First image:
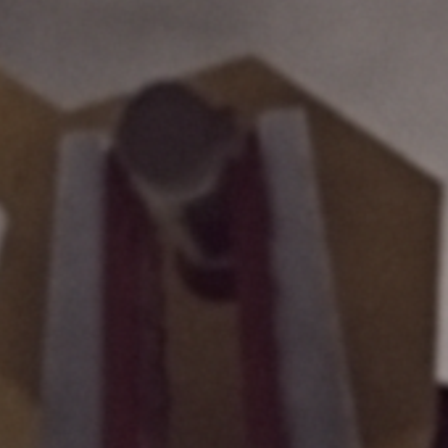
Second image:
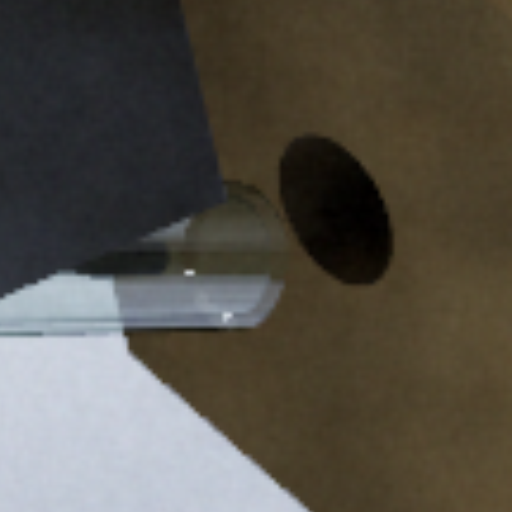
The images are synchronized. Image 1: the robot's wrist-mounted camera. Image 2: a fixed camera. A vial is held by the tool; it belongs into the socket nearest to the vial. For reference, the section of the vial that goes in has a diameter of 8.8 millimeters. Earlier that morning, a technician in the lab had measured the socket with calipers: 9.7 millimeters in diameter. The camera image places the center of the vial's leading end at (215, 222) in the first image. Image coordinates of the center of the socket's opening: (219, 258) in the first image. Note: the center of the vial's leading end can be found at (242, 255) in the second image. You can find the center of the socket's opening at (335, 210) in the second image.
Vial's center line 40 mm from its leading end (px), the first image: (174, 147)
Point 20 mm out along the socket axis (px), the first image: (226, 152)
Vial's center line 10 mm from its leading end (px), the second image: (119, 258)
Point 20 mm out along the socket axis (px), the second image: (86, 344)
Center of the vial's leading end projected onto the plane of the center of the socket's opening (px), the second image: (340, 203)
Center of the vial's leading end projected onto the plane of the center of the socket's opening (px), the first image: (213, 262)
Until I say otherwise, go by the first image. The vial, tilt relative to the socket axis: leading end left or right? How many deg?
Right, 5°
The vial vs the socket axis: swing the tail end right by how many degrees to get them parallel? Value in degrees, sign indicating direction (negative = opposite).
5
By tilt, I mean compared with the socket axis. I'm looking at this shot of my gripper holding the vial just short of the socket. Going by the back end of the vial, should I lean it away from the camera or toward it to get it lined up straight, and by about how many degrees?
Away from the camera, 23°
